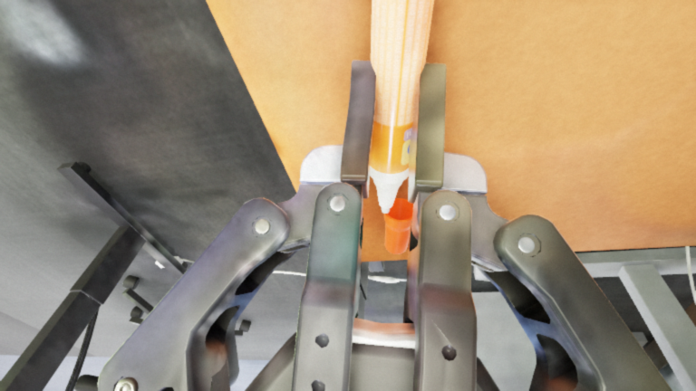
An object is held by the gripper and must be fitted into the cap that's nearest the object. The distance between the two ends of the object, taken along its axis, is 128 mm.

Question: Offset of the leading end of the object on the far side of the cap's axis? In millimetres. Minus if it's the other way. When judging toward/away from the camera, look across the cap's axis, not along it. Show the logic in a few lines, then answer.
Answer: Leading end at (385, 211), cap at (400, 209)
Gap along the axis ≈ 4.1 mm
Pushed straight in, it lands at (384, 217)
Its miss has a component of 9.8 px toward the camera
Scale that way ≈ 1.64 px/mm
Offset = 9.8 / 1.64 = 6.0 mm
Answer: -6.0
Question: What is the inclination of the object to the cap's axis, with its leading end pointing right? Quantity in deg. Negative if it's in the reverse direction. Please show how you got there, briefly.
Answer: Leading end at (385, 211)
50 mm back along its center line: (393, 109)
If it were straight, that would be at (392, 108)
The difference has a component of 1.7 px right
At about 3.09 px/mm, that's 1.7 / 3.09 = 0.6 mm
Its rear end leans asin(0.6 / 50) = 1° that way, so its leading end points left
Answer: -1
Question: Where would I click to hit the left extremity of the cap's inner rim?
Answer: (386, 208)
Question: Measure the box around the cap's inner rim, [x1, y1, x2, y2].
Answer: [386, 199, 414, 220]
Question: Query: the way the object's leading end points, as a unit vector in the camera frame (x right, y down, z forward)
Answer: [0.03, 0.70, 0.71]
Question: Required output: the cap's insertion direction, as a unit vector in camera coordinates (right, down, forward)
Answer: [0.04, 0.71, 0.70]
